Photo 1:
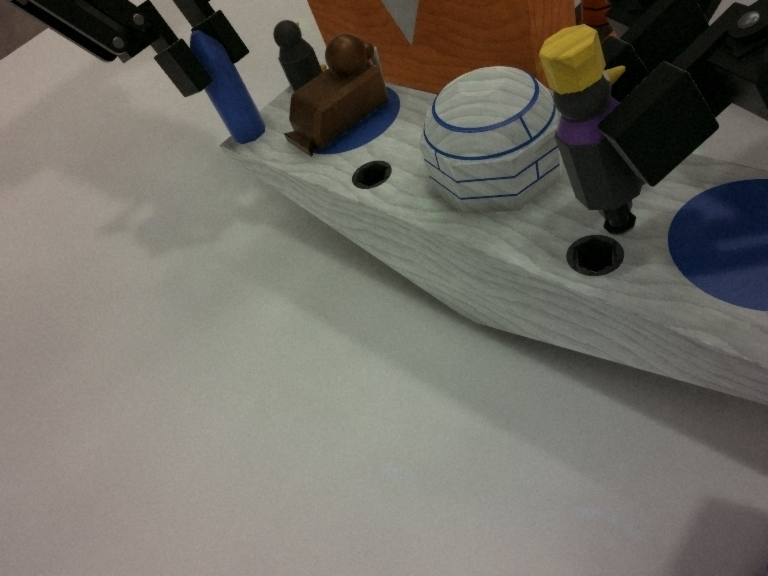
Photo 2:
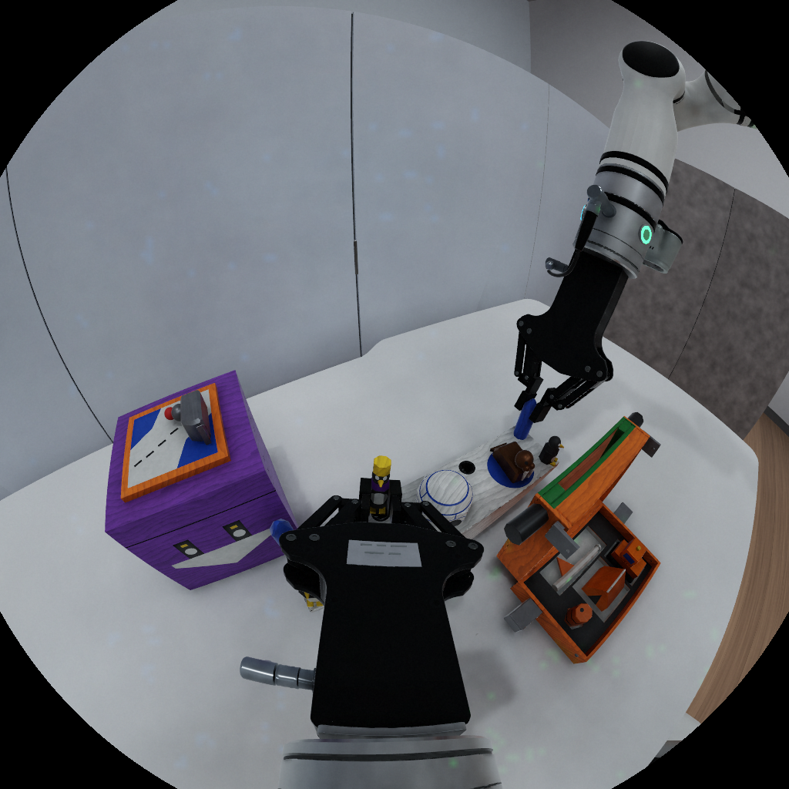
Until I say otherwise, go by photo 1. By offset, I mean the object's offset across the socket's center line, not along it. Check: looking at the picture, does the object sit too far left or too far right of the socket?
Too far right

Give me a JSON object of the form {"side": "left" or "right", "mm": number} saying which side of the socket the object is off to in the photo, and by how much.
{"side": "right", "mm": 6.3}

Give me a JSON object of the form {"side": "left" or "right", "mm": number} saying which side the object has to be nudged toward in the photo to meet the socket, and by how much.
{"side": "left", "mm": 6.3}

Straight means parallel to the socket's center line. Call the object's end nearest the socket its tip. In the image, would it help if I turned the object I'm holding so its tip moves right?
No
